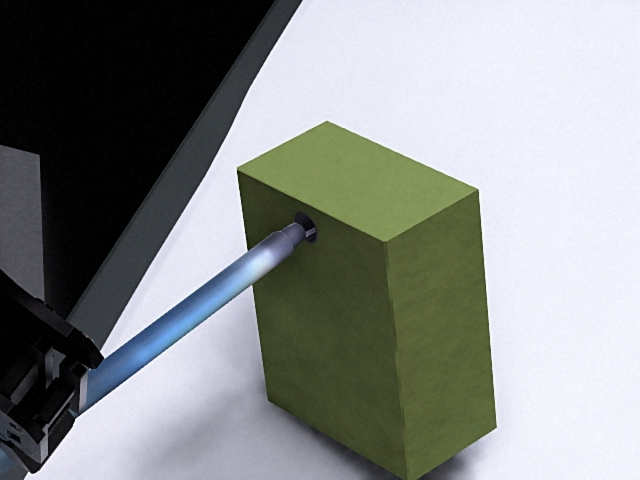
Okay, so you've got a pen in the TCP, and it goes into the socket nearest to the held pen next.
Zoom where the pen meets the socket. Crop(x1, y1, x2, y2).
crop(210, 190, 360, 340)
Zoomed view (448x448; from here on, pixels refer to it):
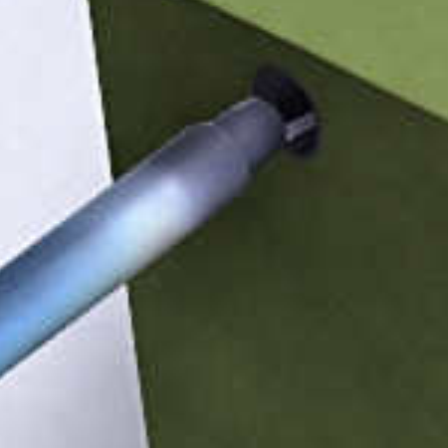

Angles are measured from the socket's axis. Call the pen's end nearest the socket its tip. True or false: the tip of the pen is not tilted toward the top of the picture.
False

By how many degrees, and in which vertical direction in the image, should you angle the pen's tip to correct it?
6.8° down

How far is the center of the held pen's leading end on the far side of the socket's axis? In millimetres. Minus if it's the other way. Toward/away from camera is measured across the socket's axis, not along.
0.6

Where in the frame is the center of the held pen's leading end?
(265, 122)

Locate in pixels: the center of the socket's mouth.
(286, 112)

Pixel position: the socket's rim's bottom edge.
(309, 153)

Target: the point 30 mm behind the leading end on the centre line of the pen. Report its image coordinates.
(47, 286)

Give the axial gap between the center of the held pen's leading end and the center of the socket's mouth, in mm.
2.3 mm

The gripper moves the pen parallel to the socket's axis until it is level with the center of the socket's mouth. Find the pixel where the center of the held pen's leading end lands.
(283, 112)

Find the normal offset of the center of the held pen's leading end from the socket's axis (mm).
0.6 mm

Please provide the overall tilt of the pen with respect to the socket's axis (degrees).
7.1°
